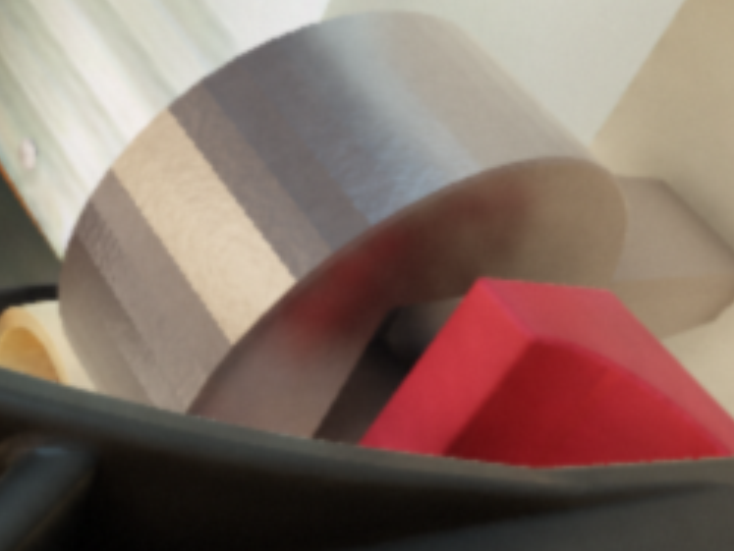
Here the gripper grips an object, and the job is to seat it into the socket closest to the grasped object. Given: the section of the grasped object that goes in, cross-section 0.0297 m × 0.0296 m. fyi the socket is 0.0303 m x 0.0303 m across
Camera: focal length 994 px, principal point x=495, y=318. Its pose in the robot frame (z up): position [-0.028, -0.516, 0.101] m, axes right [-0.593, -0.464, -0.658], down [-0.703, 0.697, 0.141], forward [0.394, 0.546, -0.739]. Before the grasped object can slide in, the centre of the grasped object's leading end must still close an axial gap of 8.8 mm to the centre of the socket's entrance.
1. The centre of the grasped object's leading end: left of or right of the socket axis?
Right
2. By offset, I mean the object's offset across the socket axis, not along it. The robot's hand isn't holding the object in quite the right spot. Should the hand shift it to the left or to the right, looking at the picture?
It should shift it to the left.
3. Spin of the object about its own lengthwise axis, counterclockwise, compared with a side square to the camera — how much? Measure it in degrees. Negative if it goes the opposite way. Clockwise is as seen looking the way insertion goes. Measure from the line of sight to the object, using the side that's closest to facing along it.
28
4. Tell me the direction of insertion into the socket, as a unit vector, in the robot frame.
[1.00, 0.00, 0.00]
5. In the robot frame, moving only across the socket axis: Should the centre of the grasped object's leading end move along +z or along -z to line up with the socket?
-z
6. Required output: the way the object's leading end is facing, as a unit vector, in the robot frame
[1.00, 0.05, -0.05]
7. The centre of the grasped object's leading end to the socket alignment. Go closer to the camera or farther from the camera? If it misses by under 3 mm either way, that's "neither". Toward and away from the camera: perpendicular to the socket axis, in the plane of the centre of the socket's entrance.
Farther
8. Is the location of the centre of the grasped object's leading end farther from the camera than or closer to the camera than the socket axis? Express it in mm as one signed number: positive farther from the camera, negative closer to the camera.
-9
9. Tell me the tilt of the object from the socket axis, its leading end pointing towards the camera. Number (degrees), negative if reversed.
-4
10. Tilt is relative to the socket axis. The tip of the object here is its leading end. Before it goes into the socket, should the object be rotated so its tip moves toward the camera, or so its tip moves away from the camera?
It should be rotated so its tip moves toward the camera.
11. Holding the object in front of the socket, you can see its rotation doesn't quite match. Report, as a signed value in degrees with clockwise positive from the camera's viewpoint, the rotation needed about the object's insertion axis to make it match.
-9 degrees
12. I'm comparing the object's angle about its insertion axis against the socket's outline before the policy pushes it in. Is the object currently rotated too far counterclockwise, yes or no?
No.
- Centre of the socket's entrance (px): x=421, y=371
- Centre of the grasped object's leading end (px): x=483, y=367
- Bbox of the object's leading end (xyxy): [345, 273, 609, 454]
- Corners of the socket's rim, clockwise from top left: x=389, y=308, x=541, y=284, x=446, y=420, x=295, y=463
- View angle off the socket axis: 67 degrees
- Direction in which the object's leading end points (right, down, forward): [-0.58, -0.68, 0.45]
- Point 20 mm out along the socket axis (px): x=506, y=480
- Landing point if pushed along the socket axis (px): x=444, y=319
